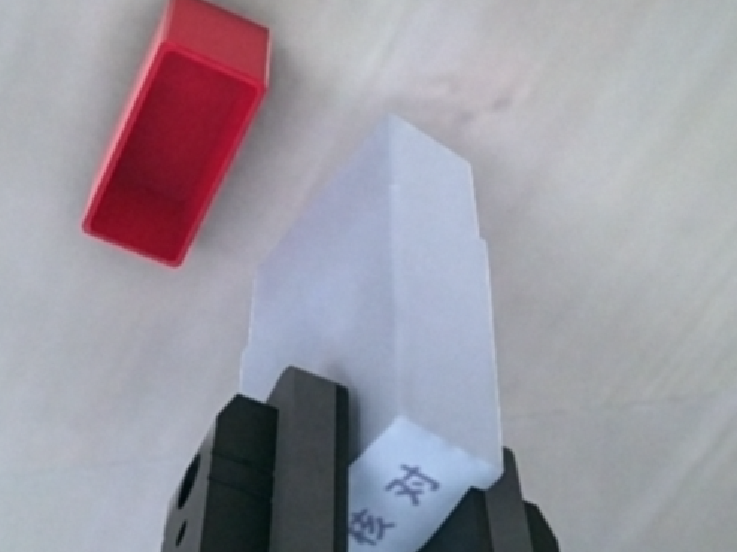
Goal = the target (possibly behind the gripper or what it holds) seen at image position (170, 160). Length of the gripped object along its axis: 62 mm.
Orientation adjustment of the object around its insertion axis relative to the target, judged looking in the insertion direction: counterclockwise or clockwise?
counterclockwise

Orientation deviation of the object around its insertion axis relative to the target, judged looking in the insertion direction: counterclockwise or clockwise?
clockwise

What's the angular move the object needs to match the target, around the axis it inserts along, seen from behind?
10 degrees counterclockwise

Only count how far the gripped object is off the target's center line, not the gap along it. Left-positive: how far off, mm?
-29.3 mm

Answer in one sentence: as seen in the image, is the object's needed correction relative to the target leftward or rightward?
Its needed correction is leftward.

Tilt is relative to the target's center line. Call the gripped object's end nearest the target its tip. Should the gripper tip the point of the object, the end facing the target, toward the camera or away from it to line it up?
Away from it

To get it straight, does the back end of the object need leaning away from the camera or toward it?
Toward the camera

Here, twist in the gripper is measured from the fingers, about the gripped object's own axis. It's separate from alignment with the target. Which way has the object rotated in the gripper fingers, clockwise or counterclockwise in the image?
Clockwise
